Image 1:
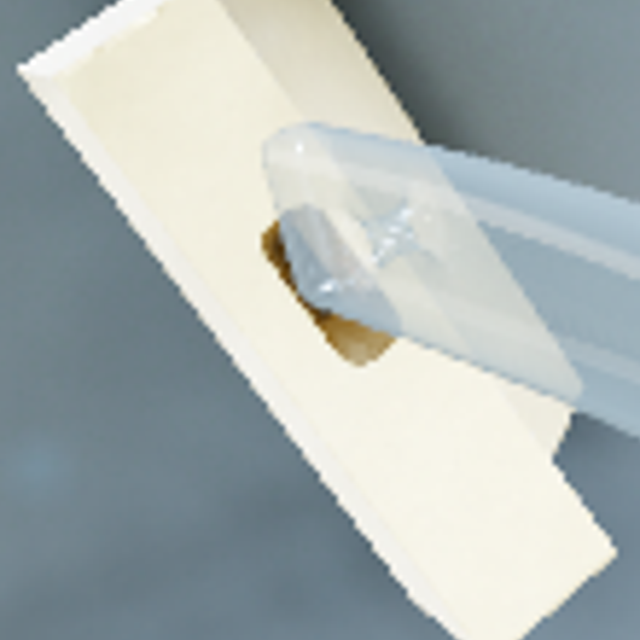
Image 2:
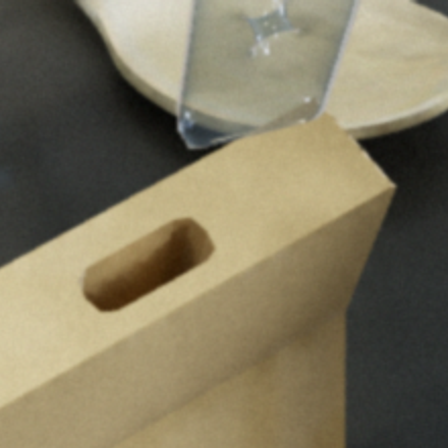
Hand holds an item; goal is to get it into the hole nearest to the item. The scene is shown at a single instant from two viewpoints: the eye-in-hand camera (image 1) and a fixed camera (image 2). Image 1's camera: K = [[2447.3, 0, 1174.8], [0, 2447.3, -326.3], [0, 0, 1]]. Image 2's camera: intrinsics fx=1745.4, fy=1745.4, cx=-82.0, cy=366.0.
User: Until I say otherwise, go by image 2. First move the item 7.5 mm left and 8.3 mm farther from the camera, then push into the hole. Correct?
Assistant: No. That move goes the wrong way. Tilt the item's back end 8° farther from the camera, pivoting on its leading end. Roll it 18° counterclockwise, as seen from its back end. Shift the item 7.5 mm left and 8.3 mm closer to the camera. Then guide it straight in.

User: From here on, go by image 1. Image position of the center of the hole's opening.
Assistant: [332, 285]

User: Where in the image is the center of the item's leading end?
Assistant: [303, 210]

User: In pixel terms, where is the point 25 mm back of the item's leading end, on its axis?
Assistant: [412, 237]

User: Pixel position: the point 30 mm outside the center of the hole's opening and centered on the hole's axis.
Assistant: [406, 319]

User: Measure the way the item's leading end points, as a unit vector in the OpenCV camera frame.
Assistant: [-0.62, 0.08, 0.78]

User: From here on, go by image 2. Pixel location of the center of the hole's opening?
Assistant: [146, 264]

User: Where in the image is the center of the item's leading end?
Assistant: [248, 118]

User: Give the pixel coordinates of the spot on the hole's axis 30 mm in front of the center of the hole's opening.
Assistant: [175, 113]

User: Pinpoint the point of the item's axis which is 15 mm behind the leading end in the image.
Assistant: [266, 49]

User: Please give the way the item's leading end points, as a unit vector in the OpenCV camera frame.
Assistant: [0.05, 0.33, 0.94]

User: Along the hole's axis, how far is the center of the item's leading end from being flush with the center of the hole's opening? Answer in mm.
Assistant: 20.2 mm

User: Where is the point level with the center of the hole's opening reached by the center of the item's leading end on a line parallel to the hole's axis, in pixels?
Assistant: [223, 218]

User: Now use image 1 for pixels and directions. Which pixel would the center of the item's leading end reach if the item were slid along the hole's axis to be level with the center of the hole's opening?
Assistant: [261, 194]

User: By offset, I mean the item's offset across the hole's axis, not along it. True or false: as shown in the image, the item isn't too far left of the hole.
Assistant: False

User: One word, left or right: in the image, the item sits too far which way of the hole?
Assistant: left
